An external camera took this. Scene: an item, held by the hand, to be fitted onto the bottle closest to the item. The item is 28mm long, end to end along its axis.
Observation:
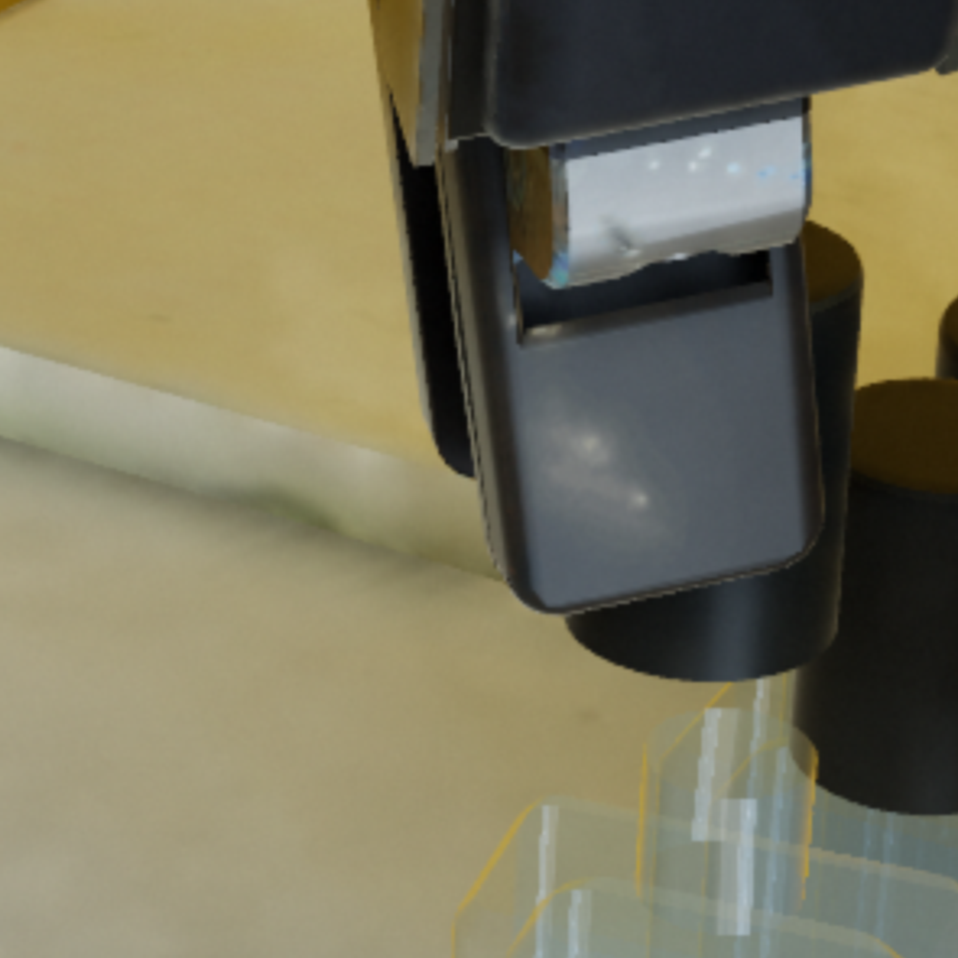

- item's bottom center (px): [700, 616]
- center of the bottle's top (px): [730, 752]
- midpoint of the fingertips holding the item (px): [619, 502]
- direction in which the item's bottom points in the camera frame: [-0.05, 0.89, 0.45]
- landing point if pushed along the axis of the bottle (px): [689, 764]
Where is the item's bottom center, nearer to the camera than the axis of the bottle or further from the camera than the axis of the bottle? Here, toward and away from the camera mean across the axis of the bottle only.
nearer
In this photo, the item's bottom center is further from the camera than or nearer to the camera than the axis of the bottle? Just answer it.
nearer
